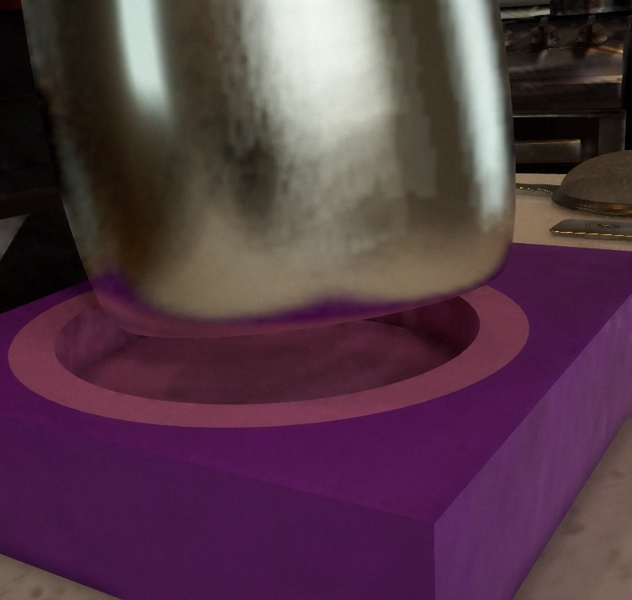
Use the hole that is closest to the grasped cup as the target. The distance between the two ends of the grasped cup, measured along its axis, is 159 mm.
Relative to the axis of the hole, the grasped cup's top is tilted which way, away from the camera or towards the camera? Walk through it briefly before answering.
If it were straight, the grasped cup would be seen about 73° from end-on
It's seen about 81° from end-on
Its top leans 81 - 73 = 8° away from the camera, so its leading end points towards the camera
Answer: Away
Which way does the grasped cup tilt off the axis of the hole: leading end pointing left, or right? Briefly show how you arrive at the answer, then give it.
Leading end at [305, 293]
50 mm back along its center line: [267, 37]
If it were straight, that would be at [290, 32]
The difference has a component of 22.6 px left
At about 5.37 px/mm, that's 22.6 / 5.37 = 4.2 mm
Its top leans asin(4.2 / 50) = 5° that way, so its leading end points right
Answer: Right
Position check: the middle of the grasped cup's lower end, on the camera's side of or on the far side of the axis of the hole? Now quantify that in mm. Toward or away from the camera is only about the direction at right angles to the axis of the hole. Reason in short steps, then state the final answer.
Leading end at [305, 293], hole at [263, 321]
Gap along the axis ≈ 8.1 mm
Pushed straight in, it lands at [307, 332]
Its miss has a component of 13.6 px towards the camera
Scale that way ≈ 1.57 px/mm
Offset = 13.6 / 1.57 = 8.7 mm
Answer: Camera's side, 8.7 mm
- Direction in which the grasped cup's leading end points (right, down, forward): [0.15, 0.98, 0.15]
